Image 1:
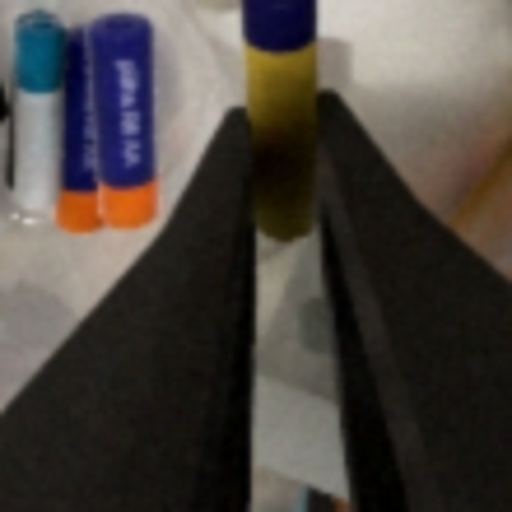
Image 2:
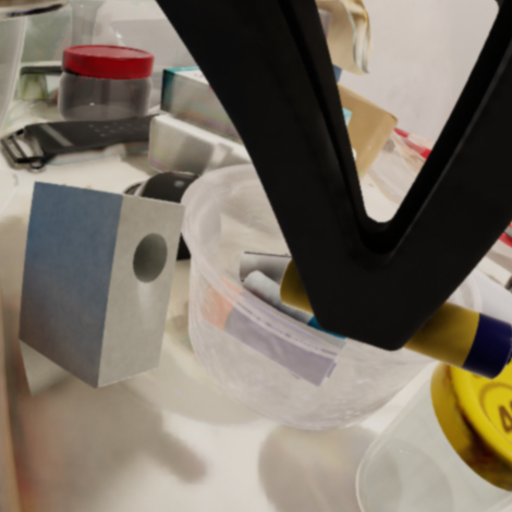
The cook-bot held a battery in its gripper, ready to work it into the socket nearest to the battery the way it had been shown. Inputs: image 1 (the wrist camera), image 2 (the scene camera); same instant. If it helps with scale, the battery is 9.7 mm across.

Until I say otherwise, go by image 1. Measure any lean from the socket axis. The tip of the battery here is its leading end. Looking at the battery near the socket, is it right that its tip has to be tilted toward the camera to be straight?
No

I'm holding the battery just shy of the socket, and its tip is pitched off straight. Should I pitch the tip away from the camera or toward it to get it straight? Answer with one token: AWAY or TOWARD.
AWAY

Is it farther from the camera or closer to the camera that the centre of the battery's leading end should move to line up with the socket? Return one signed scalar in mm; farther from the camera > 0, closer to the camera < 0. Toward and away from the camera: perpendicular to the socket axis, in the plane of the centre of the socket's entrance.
0.5
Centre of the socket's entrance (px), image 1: (324, 325)
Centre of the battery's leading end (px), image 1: (285, 219)
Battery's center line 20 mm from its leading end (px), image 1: (282, 115)
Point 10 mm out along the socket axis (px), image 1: (325, 289)
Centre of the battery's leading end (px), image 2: (289, 278)
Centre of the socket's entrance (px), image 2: (150, 258)
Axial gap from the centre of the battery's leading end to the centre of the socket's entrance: 28.1 mm
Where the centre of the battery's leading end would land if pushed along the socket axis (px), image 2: (169, 246)
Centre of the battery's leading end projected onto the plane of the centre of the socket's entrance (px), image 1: (288, 327)

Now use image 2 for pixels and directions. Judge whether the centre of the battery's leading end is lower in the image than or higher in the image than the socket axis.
Higher

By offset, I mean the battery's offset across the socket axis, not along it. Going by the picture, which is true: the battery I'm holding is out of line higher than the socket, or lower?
higher

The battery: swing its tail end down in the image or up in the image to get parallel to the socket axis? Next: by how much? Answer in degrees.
3° up

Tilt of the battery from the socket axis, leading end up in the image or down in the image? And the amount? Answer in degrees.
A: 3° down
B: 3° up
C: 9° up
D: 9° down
B
